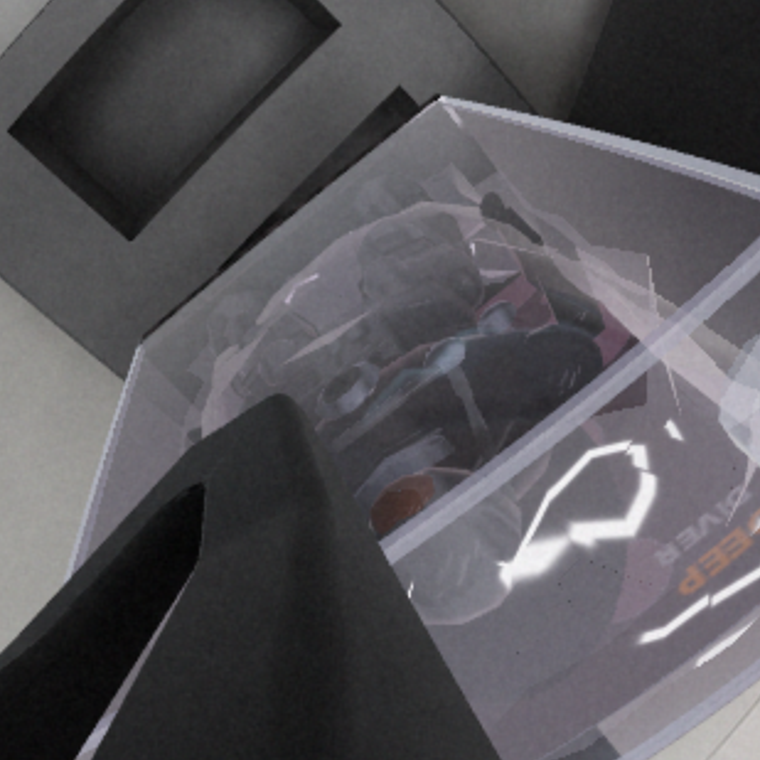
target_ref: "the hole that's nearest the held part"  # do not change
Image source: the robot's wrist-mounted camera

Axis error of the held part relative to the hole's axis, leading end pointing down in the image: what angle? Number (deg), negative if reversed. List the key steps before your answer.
Leading end at (348, 294)
50 mm back along its center line: (391, 390)
If it were straight, that would be at (413, 384)
The difference has a component of 4.1 px down in the image
At about 5.67 px/mm, that's 4.1 / 5.67 = 0.7 mm
Its rear end leans asin(0.7 / 50) = 1° that way, so its leading end points up in the image
So: -1

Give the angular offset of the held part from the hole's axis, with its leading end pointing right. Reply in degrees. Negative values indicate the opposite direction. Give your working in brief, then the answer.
Leading end at (348, 294)
50 mm back along its center line: (391, 390)
If it were straight, that would be at (413, 384)
The difference has a component of 21.9 px left
At about 5.99 px/mm, that's 21.9 / 5.99 = 3.7 mm
Its rear end leans asin(3.7 / 50) = 4° that way, so its leading end points right
So: 4

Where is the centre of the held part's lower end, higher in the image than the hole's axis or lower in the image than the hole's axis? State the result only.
higher

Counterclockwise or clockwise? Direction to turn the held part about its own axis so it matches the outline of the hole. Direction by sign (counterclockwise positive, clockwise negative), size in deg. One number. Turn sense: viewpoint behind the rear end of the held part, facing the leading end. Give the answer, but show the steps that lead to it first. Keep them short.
Across its leading end, its midline runs from (207, 407) to (496, 176)
Matched to the hole, that would run from (219, 419) to (485, 162)
So it's rolled about 6° clockwise
So: 6
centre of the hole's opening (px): (351, 245)
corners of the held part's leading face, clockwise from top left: (139, 338), (436, 93), (550, 253), (271, 470)
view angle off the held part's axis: 20°
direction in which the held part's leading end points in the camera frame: [-0.11, -0.33, 0.94]
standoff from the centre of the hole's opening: 57.8 mm
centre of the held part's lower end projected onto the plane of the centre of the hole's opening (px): (308, 238)
